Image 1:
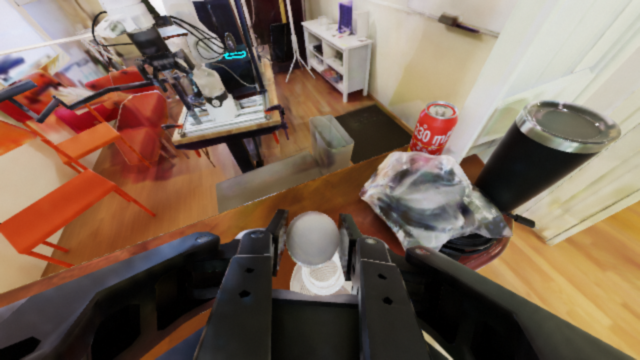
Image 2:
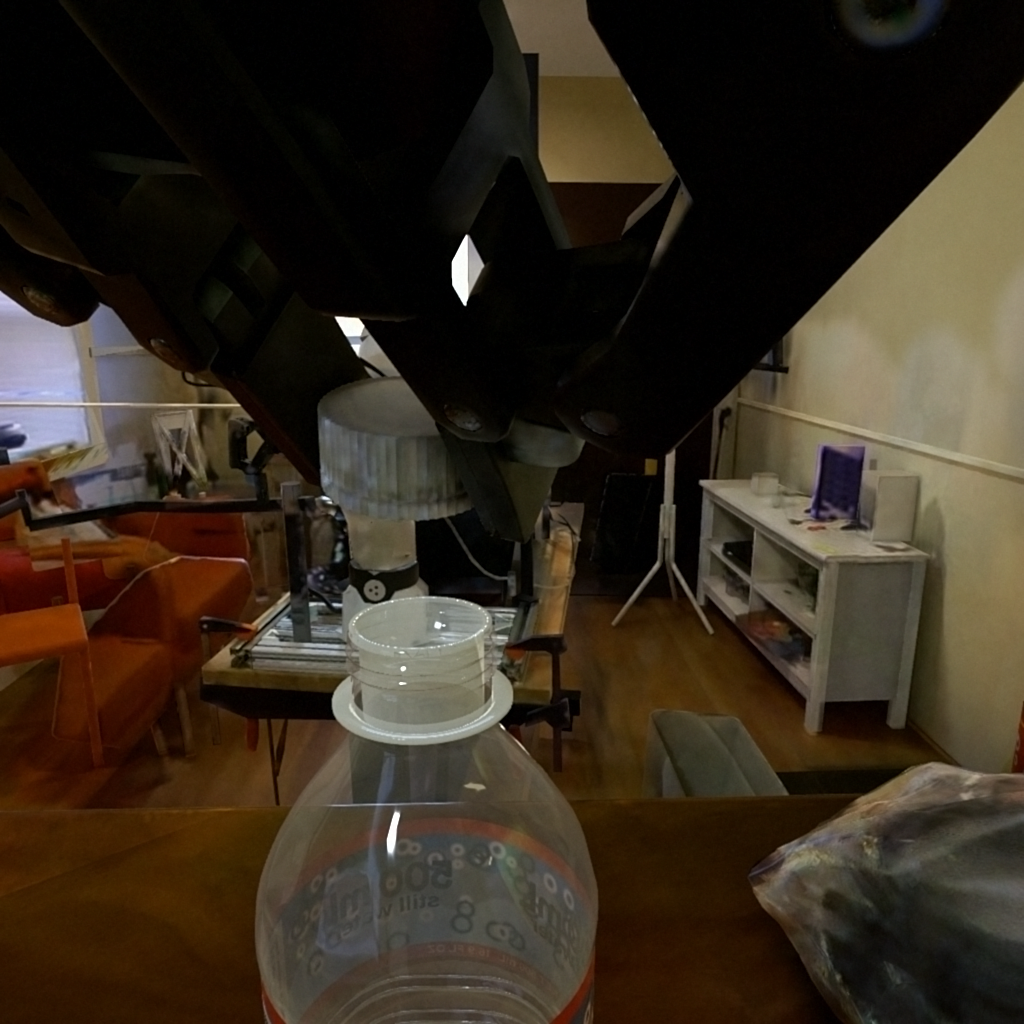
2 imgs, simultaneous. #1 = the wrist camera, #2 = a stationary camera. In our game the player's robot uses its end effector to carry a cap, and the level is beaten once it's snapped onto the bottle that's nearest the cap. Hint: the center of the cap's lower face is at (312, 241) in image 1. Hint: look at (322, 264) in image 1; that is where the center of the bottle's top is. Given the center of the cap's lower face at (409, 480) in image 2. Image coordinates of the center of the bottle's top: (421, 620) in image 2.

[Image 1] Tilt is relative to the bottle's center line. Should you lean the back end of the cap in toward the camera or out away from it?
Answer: away

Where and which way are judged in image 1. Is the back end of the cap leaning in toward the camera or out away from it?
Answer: toward

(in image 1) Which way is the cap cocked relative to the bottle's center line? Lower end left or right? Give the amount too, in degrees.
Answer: left, 4°

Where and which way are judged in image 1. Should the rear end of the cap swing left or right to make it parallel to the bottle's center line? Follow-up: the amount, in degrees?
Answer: left, 4°

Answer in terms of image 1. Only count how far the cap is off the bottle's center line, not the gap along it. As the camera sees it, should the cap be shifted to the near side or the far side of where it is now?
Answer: the near side

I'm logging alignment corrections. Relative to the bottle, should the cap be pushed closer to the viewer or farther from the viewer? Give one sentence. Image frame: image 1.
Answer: It should be pushed closer to the viewer.
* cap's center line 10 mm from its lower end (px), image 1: (312, 238)
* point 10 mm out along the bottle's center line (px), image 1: (321, 258)
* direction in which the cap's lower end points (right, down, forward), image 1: [-0.05, 0.45, 0.89]
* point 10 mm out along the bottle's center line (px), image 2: (419, 565)
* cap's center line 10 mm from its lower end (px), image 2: (408, 428)
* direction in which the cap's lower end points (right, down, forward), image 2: [-0.05, 0.88, 0.48]
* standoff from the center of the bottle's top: 24 mm
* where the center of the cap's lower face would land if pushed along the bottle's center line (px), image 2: (413, 606)
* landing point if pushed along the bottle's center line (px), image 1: (316, 255)
